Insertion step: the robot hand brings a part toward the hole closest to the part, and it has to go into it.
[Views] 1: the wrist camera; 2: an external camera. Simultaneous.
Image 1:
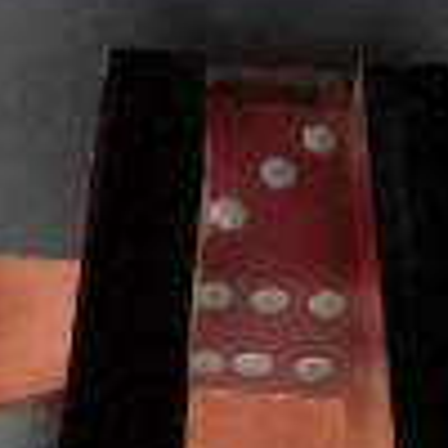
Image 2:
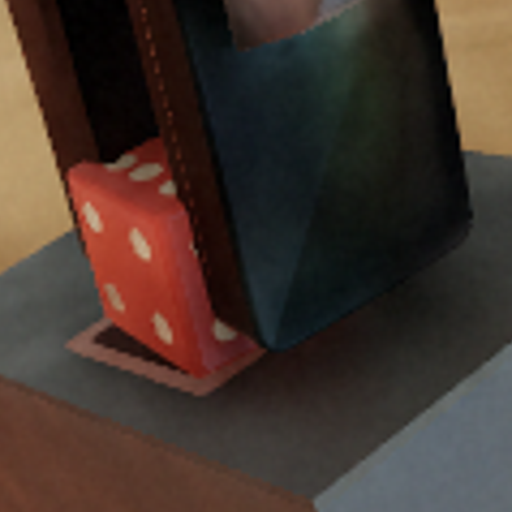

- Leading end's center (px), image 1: (261, 164)
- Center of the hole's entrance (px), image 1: (227, 148)
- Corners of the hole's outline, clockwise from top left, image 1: (124, 77), (324, 85), (326, 216), (137, 207)
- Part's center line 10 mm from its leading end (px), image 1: (262, 281)
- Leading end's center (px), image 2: (223, 313)
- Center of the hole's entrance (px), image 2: (209, 314)
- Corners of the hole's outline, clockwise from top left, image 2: (87, 340), (214, 256), (337, 285), (204, 381)
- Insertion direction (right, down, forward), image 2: [0.32, 0.90, 0.30]
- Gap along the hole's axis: 0.9 mm
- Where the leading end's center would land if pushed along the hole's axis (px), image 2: (226, 323)
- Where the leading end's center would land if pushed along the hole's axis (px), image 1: (261, 154)
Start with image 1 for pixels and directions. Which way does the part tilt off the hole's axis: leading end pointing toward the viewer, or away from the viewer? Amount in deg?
Away, 1.5 degrees
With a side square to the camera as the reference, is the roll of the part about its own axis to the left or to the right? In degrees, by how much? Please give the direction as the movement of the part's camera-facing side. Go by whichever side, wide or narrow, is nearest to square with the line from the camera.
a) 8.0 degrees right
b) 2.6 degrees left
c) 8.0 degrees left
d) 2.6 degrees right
a
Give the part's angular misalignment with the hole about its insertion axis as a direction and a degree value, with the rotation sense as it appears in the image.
clockwise 9.1 deg
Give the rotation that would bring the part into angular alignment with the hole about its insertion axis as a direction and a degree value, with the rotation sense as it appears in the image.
anticlockwise 9.1 deg
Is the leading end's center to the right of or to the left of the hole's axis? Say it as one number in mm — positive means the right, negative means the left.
2.6
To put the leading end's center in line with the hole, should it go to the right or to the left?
Left
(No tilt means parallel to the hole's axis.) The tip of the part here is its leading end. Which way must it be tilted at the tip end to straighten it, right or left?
right
